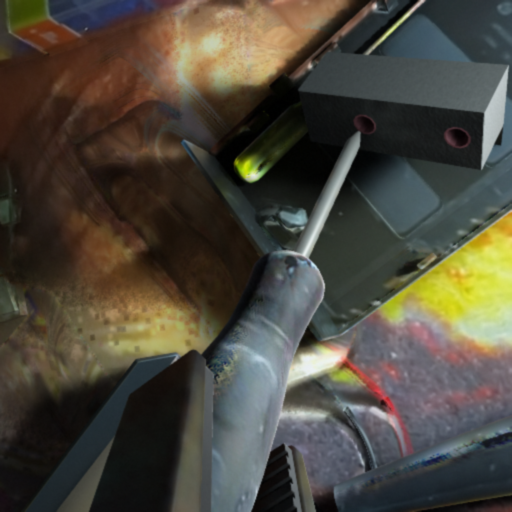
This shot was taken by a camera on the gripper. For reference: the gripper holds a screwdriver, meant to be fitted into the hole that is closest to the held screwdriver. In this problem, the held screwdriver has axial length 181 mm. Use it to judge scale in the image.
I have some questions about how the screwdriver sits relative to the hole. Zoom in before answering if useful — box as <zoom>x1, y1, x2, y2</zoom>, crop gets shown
<zoom>290, 110, 390, 210</zoom>
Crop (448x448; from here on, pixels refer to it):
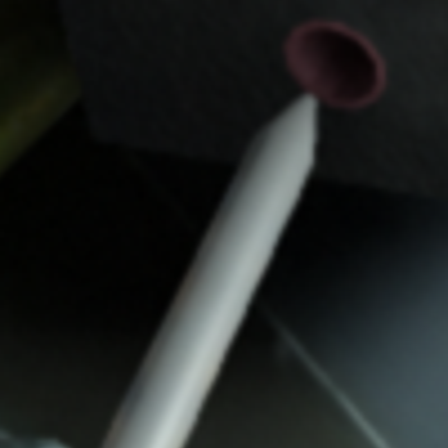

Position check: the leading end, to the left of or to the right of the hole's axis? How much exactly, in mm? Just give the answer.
Left, 0.3 mm

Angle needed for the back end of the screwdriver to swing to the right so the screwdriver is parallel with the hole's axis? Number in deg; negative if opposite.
-4

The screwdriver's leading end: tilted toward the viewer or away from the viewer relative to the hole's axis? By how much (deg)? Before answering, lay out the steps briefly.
Leading end at (306, 101)
30 mm back along its center line: (206, 304)
If it were straight, that would be at (154, 334)
The difference has a component of 46.2 px toward the viewer
At about 7.48 px/mm, that's 46.2 / 7.48 = 6.2 mm
Its back end leans asin(6.2 / 30) = 12° that way, so its leading end points away from the viewer
=> Away, 12°

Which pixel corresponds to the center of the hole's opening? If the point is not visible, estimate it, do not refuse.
(334, 65)

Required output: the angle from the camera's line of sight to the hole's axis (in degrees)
46°

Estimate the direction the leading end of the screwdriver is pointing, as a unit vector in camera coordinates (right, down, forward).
[0.39, -0.68, 0.62]

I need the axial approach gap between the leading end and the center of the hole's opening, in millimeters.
3.7 mm

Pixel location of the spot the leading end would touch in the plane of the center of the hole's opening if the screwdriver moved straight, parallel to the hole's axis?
(324, 75)
